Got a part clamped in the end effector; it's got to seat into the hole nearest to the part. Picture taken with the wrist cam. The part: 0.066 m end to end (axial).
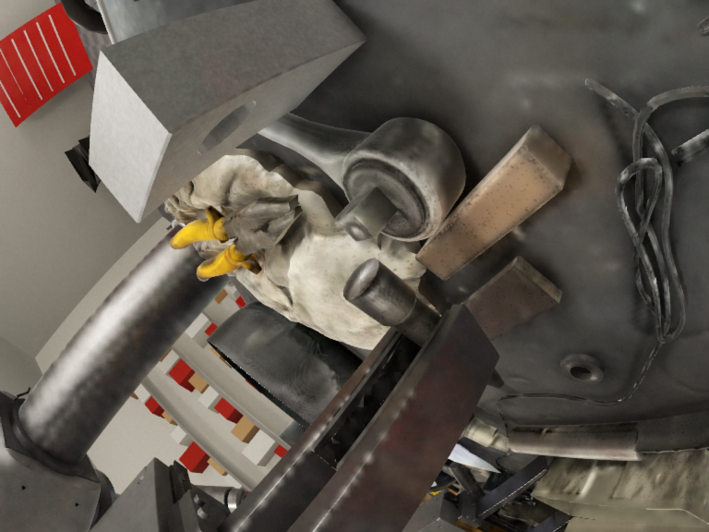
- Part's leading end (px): [360, 278]
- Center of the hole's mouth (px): [226, 128]
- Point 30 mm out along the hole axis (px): [307, 218]
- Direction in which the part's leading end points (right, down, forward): [-0.74, -0.57, -0.35]
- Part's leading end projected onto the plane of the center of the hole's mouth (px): [224, 125]
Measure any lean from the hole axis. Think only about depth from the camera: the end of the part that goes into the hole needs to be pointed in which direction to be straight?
Away from the camera
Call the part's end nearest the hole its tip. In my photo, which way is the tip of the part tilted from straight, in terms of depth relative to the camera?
Toward the camera
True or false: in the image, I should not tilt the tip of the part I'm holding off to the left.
True
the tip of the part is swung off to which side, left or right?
left
